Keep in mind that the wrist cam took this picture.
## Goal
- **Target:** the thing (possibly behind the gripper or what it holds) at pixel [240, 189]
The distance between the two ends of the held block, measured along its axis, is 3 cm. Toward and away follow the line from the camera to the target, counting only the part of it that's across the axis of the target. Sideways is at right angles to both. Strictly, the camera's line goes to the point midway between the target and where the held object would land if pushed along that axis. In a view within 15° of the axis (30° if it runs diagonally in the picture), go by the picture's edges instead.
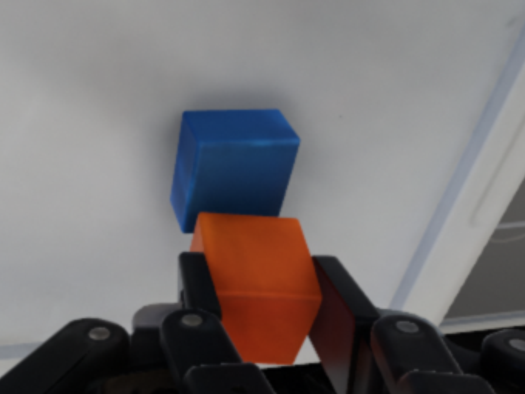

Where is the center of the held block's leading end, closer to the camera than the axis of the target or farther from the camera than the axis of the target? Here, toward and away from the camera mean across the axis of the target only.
Farther
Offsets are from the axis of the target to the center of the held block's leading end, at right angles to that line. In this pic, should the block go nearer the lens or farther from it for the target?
Nearer
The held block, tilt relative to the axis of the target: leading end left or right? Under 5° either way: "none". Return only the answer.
Right
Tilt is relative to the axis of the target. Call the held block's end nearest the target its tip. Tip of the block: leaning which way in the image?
Right
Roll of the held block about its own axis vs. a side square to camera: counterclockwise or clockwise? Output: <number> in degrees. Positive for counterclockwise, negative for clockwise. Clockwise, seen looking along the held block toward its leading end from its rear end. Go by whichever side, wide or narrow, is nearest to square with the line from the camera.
-21
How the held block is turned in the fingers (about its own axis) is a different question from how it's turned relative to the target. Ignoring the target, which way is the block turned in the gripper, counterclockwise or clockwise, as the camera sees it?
It's turned clockwise in the gripper.
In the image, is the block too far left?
Yes
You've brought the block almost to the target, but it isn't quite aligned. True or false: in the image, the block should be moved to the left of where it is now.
False
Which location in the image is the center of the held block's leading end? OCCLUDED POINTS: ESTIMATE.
[237, 250]
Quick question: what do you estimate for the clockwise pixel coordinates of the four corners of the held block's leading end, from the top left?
[198, 210], [299, 216], [272, 285], [181, 280]
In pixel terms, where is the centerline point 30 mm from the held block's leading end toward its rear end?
[255, 332]
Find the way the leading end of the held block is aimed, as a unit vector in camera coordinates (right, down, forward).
[0.01, -0.66, 0.76]
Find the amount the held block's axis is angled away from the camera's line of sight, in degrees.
47°
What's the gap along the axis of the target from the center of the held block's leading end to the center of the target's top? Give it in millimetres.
4.3 mm
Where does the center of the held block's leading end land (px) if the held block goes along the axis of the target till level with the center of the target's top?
[232, 240]
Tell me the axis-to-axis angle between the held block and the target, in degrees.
10°
